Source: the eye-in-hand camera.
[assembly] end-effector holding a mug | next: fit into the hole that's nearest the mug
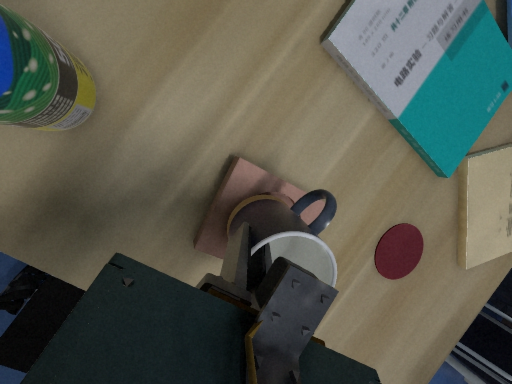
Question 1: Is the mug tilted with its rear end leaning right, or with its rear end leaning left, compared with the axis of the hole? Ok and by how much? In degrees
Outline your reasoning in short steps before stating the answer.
Leading end at [261, 227]
50 mm back along its center line: [272, 248]
If it were straight, that would be at [277, 244]
The difference has a component of 5.5 px left
At about 1.02 px/mm, that's 5.5 / 1.02 = 5.4 mm
Its rear end leans asin(5.4 / 50) = 6° that way, so its leading end points right
Answer: left, 6°

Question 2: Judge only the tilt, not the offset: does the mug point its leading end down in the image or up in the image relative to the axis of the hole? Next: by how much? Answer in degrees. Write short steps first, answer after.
Leading end at [261, 227]
50 mm back along its center line: [272, 248]
If it were straight, that would be at [277, 244]
The difference has a component of 3.3 px down in the image
At about 1.01 px/mm, that's 3.3 / 1.01 = 3.3 mm
Its rear end leans asin(3.3 / 50) = 4° that way, so its leading end points up in the image
Answer: up, 4°
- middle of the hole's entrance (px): [269, 224]
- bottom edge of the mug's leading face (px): [260, 258]
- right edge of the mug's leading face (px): [294, 226]
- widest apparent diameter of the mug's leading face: 69 px
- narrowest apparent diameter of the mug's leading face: 63 px
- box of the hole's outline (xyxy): [236, 191, 300, 256]
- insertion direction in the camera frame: [-0.28, -0.18, 0.94]

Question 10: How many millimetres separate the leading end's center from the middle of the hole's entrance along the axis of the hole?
Can't tell exactly from this far: about 0 to 30 mm. A closer look would settle it.
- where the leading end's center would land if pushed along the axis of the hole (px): [259, 225]
